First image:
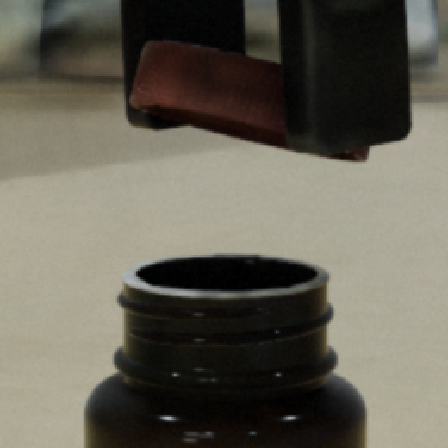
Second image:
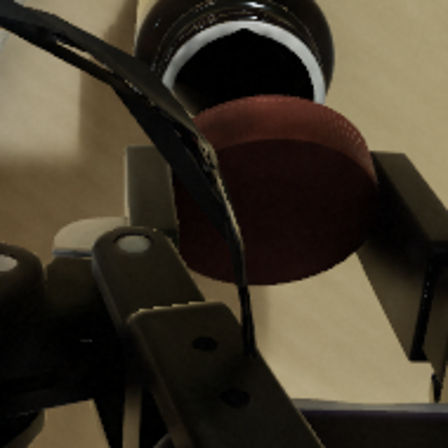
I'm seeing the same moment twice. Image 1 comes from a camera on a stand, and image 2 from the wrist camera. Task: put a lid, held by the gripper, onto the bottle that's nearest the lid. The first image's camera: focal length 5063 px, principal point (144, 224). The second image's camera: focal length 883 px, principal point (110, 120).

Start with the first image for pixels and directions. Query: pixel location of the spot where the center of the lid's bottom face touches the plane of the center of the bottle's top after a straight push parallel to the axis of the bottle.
(247, 267)
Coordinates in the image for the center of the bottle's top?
(225, 273)
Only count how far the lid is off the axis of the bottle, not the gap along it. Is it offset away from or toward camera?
Away
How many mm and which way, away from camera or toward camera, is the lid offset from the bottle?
5.6 mm away from the camera.
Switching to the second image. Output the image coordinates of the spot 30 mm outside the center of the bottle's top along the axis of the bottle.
(255, 161)
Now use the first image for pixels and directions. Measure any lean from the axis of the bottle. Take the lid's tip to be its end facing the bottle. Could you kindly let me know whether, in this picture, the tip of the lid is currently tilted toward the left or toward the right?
The tip is tilted toward the left.
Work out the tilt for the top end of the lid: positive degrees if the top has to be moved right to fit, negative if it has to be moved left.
-14°
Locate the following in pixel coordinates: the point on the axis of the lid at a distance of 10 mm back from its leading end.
(261, 74)
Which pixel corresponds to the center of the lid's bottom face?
(247, 132)
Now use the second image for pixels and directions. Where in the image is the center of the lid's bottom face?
(260, 176)
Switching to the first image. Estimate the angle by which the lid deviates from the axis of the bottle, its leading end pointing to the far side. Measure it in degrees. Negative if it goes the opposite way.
-14
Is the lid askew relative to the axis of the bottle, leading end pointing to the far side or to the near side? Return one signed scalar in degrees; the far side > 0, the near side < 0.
-14
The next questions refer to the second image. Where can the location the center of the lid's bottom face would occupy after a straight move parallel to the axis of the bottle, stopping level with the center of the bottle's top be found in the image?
(249, 128)
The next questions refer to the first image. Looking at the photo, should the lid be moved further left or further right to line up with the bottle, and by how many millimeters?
Further left, 3.7 mm
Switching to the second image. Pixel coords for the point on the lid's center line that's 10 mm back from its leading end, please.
(266, 215)
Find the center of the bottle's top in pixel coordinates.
(241, 100)
